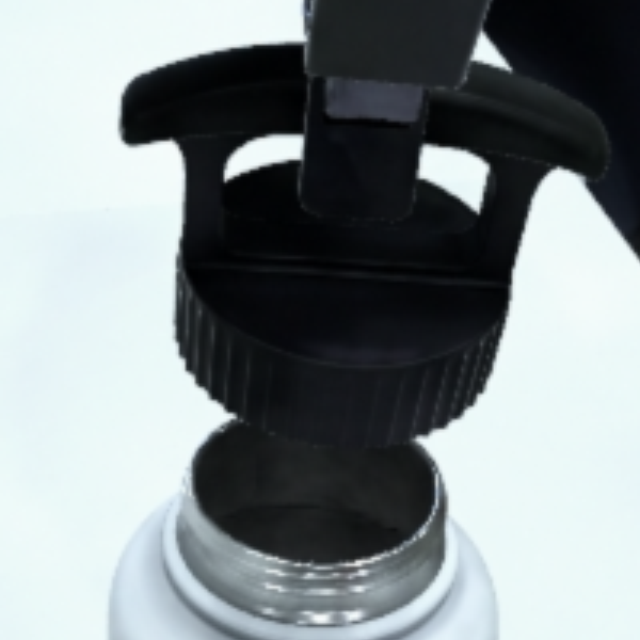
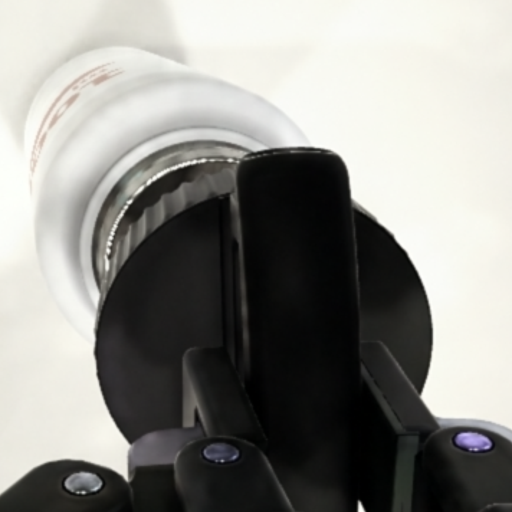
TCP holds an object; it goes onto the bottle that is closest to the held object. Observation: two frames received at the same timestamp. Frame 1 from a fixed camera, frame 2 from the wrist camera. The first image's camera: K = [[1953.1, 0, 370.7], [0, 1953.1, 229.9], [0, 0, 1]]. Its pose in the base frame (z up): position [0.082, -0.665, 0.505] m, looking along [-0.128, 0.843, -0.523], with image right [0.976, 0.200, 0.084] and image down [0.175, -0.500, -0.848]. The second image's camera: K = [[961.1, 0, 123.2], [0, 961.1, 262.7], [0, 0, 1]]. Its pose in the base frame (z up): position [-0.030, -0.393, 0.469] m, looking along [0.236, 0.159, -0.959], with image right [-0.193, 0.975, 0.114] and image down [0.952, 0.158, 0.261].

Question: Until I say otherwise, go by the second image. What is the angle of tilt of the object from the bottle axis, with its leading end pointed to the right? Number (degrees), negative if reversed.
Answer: 6

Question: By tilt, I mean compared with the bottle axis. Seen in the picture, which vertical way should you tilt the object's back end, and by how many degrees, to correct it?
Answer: Up, 3°

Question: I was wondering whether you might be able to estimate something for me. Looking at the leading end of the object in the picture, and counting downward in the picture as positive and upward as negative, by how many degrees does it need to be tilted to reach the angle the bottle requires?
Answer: +3°

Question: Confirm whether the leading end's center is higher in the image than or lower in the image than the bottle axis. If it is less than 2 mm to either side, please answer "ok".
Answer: ok

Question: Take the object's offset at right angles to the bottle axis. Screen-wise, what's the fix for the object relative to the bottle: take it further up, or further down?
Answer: Take it further up on the screen.
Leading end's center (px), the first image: (334, 337)
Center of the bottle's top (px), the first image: (316, 479)
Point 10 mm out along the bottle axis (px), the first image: (319, 444)
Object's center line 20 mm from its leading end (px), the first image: (345, 264)
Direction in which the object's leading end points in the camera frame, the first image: [-0.13, 0.79, 0.60]
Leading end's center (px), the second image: (249, 314)
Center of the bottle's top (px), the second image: (212, 264)
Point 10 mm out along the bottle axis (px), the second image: (220, 274)
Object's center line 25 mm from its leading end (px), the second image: (266, 358)
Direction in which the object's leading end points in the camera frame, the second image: [-0.01, -0.31, 0.95]
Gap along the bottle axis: 38 mm
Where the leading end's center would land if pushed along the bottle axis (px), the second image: (214, 268)
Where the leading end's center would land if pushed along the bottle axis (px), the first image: (321, 478)
